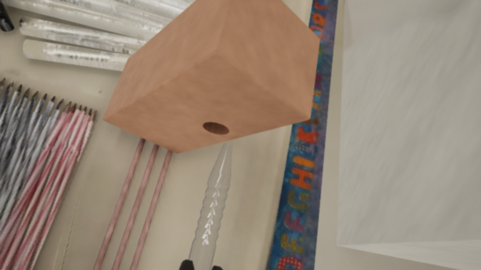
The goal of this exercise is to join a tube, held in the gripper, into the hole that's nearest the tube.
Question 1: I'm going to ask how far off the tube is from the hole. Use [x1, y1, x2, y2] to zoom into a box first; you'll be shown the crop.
[160, 100, 280, 220]
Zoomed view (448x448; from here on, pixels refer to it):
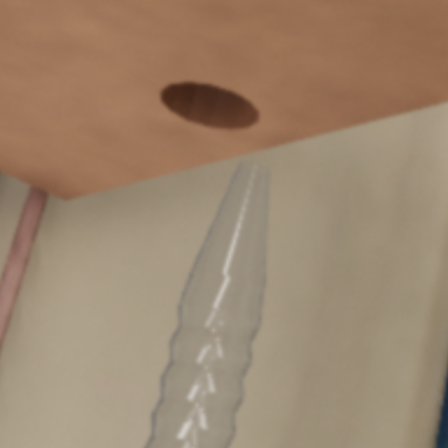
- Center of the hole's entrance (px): x=209, y=106
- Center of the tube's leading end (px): x=255, y=166
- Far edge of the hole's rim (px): x=206, y=126
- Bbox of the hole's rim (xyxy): [160, 82, 258, 129]
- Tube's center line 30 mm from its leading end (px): x=193, y=425

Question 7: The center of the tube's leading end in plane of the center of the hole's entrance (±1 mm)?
No
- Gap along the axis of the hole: 4.8 mm
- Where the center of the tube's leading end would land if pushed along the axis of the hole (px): x=263, y=129

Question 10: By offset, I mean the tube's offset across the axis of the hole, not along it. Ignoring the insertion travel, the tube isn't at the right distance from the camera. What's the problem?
It's too far from the camera.

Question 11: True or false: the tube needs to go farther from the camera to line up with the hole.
False

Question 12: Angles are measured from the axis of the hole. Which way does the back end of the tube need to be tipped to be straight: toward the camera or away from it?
The back end needs to be tipped toward the camera.

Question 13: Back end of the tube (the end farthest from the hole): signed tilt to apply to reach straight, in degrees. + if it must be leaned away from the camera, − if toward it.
-5.5°

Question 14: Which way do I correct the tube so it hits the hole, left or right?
left

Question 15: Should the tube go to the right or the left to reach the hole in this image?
The left
